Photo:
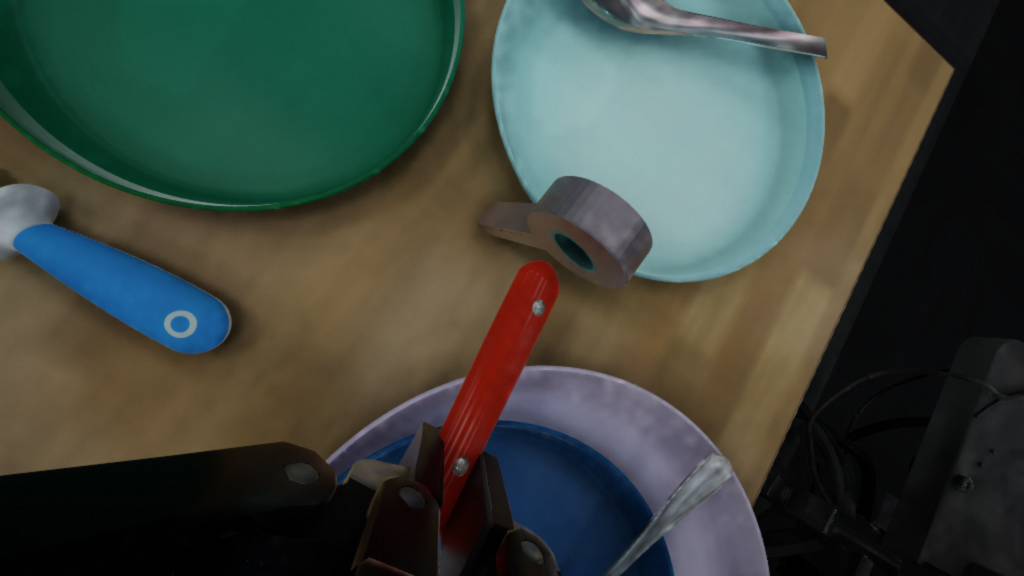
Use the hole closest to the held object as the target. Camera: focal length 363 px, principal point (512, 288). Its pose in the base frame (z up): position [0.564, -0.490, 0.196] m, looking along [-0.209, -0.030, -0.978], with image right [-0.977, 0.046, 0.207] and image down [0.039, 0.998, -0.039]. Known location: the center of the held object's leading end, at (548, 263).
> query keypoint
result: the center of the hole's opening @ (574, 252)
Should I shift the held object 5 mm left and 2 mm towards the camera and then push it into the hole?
Not yet. That move goes the wrong way. Swing the held object's rear end 10° left and 7° away from the camera, pivoting on its leading end. Move the held object 5 mm right and 2 mm towards the camera. Then guide it straight in.
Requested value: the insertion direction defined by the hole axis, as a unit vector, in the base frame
[-0.66, -0.76, 0.00]
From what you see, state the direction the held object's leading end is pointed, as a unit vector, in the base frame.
[-0.53, -0.84, -0.14]
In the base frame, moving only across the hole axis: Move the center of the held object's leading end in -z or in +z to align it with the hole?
+z
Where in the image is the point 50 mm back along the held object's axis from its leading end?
(478, 400)
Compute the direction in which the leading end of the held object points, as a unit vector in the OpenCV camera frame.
[0.45, -0.85, 0.28]
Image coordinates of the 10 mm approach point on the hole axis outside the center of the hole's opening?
(556, 275)
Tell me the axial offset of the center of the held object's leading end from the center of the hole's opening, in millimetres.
8 mm
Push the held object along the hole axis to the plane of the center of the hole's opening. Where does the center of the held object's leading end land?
(562, 245)
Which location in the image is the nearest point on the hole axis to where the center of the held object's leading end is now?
(560, 270)
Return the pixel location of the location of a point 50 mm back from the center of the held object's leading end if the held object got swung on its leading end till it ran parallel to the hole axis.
(456, 384)
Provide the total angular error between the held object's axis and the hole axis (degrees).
12°
